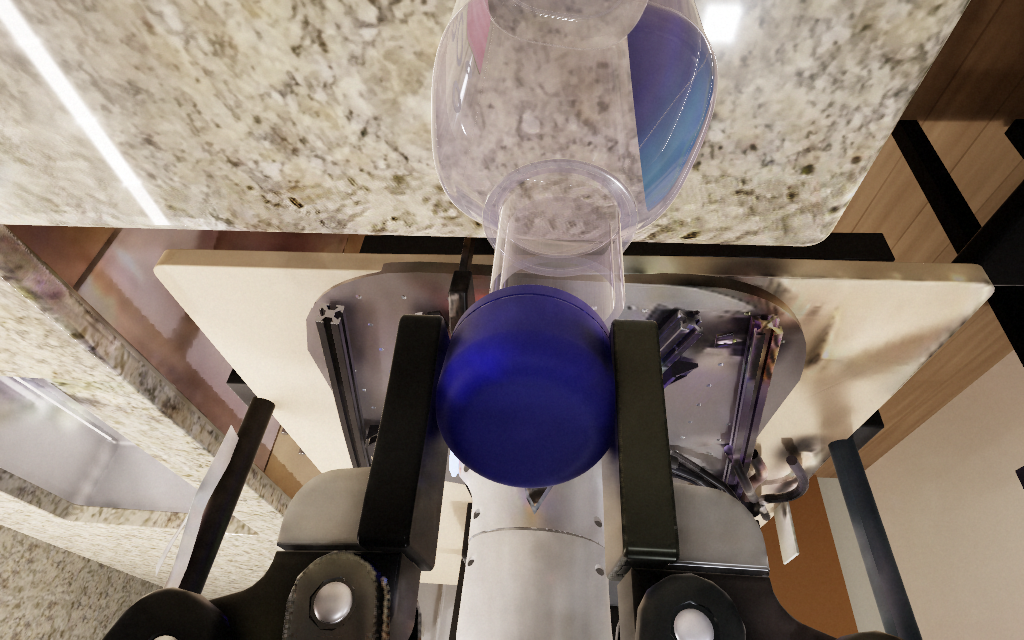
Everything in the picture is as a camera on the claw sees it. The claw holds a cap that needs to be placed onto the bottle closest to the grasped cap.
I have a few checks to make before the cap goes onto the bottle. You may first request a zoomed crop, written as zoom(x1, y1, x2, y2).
zoom(350, 210, 680, 540)
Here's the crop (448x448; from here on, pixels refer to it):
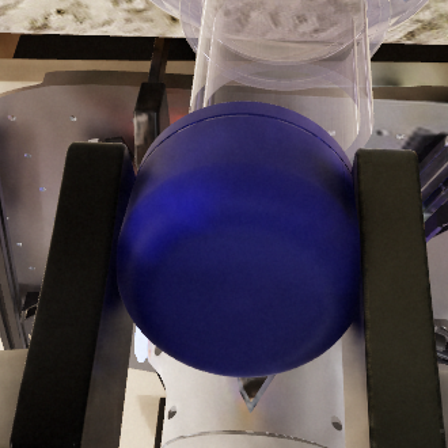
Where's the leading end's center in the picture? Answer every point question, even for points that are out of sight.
[245, 202]
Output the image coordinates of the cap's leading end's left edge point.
[135, 196]
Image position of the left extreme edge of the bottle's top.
[188, 120]
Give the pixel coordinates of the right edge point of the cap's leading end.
[358, 208]
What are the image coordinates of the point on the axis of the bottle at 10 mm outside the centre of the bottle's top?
[278, 184]
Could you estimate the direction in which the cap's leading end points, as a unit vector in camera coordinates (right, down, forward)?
[0.08, -0.46, 0.88]
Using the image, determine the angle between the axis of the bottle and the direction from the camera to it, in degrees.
51.1
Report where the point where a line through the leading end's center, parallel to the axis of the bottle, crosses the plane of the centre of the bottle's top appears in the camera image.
[249, 149]
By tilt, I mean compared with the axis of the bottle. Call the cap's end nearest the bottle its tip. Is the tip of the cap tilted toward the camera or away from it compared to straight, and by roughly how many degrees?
Away from the camera, 25.5°
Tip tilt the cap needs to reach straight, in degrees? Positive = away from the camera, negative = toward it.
-25.5°
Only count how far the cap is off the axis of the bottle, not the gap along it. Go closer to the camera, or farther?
Closer.
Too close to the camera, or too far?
Too far.
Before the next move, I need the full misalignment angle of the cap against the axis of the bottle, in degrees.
25.5
